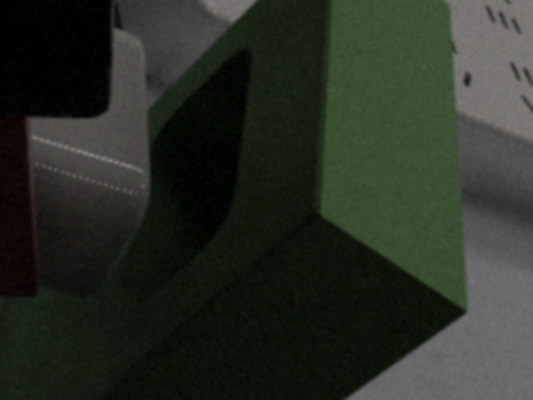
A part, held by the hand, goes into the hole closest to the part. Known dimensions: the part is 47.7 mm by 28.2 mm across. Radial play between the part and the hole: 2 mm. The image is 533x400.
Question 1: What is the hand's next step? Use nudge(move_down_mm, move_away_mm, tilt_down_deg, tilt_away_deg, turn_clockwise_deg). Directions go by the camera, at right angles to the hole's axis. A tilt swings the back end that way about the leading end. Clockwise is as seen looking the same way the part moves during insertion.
nudge(-4.9, -3.9, -15, 1, 2)
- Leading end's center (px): (119, 165)
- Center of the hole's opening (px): (186, 174)
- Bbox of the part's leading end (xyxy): [88, 25, 157, 315]
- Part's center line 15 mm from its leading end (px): (39, 140)
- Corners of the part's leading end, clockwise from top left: (148, 25), (157, 211), (88, 315), (88, 127)
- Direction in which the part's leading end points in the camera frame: [0.92, 0.30, 0.27]
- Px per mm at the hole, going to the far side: 1.9
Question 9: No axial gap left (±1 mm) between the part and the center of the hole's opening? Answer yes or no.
No
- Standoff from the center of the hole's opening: 10.0 mm
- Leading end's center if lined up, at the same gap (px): (140, 144)
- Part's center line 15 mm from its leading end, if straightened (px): (49, 120)
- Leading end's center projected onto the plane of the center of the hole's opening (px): (165, 194)
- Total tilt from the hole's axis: 14.7°
